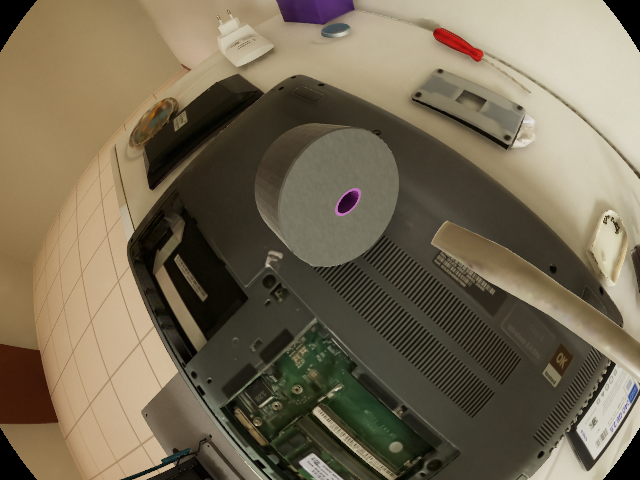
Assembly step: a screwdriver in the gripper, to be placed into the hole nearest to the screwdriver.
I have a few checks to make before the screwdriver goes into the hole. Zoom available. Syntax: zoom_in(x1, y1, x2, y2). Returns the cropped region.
zoom_in(280, 60, 570, 350)
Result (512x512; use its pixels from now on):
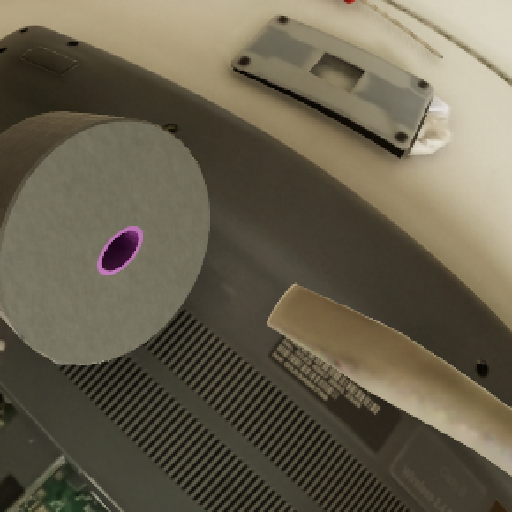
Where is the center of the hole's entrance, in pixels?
(120, 250)
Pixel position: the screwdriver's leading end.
(280, 303)
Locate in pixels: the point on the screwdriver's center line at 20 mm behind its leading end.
(407, 373)
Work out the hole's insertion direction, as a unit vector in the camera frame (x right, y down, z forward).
[-0.50, -0.42, 0.76]
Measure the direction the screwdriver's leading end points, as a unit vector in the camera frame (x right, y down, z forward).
[-0.61, -0.43, 0.67]
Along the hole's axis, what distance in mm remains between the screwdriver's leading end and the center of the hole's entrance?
33 mm
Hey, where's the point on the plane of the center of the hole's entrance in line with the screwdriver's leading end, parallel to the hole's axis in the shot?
(134, 232)
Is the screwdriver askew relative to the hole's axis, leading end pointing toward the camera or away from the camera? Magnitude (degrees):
7.8° toward
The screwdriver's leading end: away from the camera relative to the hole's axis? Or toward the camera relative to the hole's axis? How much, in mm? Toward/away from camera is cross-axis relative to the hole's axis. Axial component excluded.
1 mm away
